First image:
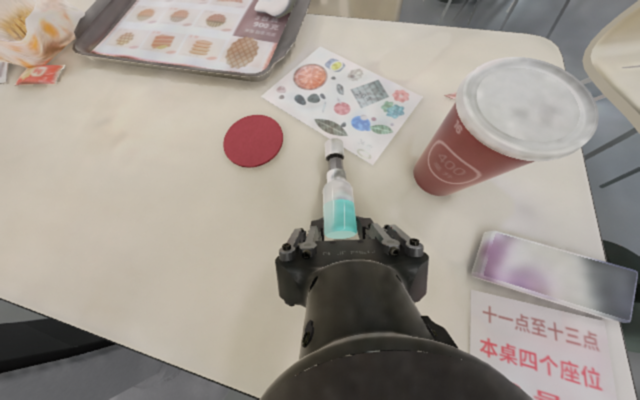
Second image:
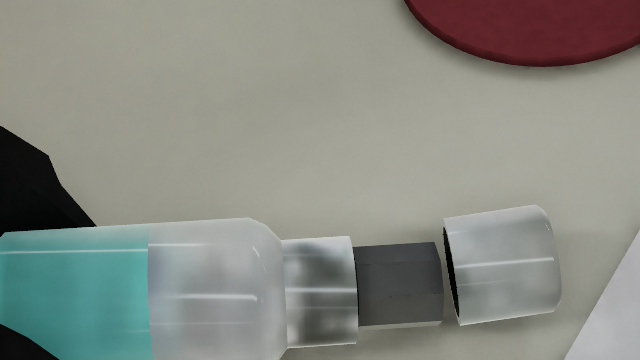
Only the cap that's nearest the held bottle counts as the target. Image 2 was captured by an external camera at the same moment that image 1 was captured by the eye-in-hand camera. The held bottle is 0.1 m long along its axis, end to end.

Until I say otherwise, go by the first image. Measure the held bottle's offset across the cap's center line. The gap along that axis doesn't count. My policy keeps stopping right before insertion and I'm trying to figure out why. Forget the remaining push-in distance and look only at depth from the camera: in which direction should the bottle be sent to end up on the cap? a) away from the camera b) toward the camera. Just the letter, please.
b

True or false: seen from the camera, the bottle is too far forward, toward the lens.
False

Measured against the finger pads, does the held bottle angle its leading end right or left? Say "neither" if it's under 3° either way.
neither

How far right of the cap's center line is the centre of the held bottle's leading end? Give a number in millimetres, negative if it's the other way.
0

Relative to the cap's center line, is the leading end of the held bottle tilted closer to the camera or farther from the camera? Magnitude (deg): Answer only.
8.5° farther

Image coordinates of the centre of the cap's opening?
(334, 158)

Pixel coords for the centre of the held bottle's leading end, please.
(335, 161)

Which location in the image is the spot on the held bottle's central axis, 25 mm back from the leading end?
(336, 177)

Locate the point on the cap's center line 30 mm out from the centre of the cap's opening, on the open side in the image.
(336, 178)

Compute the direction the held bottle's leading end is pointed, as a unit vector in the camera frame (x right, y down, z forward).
[-0.02, -0.90, 0.44]

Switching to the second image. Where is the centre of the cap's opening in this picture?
(451, 271)

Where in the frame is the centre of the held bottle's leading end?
(435, 283)

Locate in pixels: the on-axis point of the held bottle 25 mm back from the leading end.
(329, 290)

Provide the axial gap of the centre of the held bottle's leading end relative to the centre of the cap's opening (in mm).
4

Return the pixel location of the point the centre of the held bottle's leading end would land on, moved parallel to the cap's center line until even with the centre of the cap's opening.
(451, 281)

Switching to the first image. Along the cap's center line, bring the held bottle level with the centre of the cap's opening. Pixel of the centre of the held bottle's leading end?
(335, 159)
